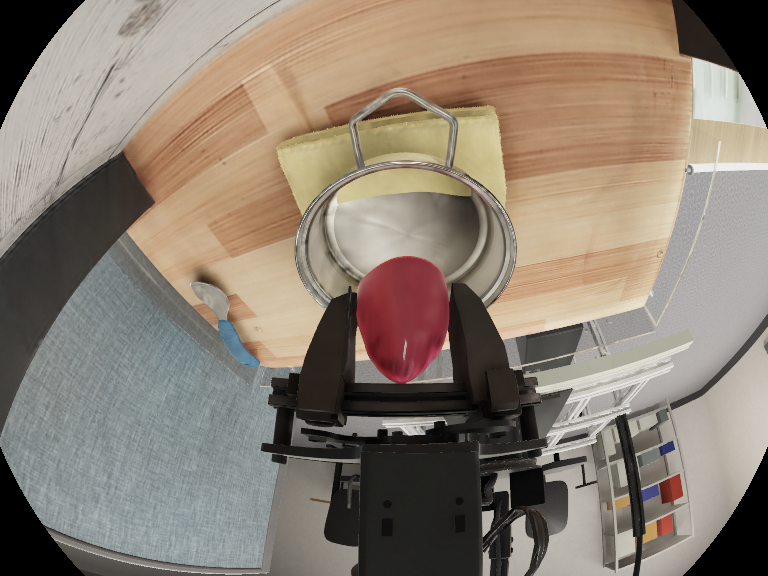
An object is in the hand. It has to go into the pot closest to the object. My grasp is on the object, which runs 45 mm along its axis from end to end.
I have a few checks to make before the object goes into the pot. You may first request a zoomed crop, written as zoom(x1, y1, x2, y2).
zoom(210, 60, 630, 480)
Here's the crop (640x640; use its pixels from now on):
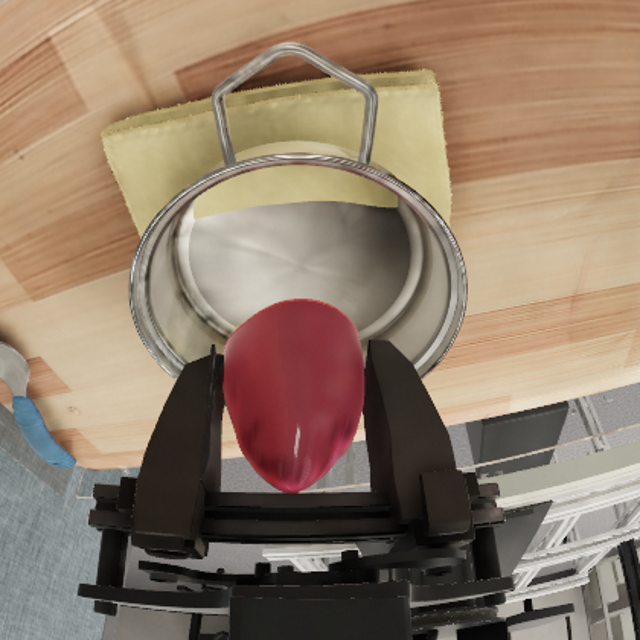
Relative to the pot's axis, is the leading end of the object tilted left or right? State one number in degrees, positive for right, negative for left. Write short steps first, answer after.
Leading end at [294, 348]
30 mm back along its center line: [297, 441]
If it were straight, that would be at [290, 434]
The difference has a component of 7.1 px right
At about 3.93 px/mm, that's 7.1 / 3.93 = 1.8 mm
Its back end leans asin(1.8 / 30) = 3° that way, so its leading end points left
Answer: -3
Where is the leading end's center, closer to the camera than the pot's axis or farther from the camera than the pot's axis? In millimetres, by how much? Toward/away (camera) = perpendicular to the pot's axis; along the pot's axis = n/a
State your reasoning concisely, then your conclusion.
Leading end at [294, 348], pot at [295, 320]
Gap along the axis ≈ 3.9 mm
Pushed straight in, it lands at [295, 339]
Its miss has a component of 18.5 px farther from the camera
Scale that way ≈ 2.46 px/mm
Offset = 18.5 / 2.46 = 7.5 mm
Answer: 7.5 mm farther
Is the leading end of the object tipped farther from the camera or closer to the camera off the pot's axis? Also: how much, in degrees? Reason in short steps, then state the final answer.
Leading end at [294, 348]
30 mm back along its center line: [297, 441]
If it were straight, that would be at [290, 434]
The difference has a component of 8.1 px farther from the camera
At about 2.1 px/mm, that's 8.1 / 2.1 = 3.9 mm
Its back end leans asin(3.9 / 30) = 7° that way, so its leading end points closer to the camera
Answer: 7° closer
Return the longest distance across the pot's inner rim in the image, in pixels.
328
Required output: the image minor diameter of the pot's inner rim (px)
258
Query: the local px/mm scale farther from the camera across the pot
2.6
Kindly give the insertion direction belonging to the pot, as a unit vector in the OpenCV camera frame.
[0.08, -0.71, 0.70]
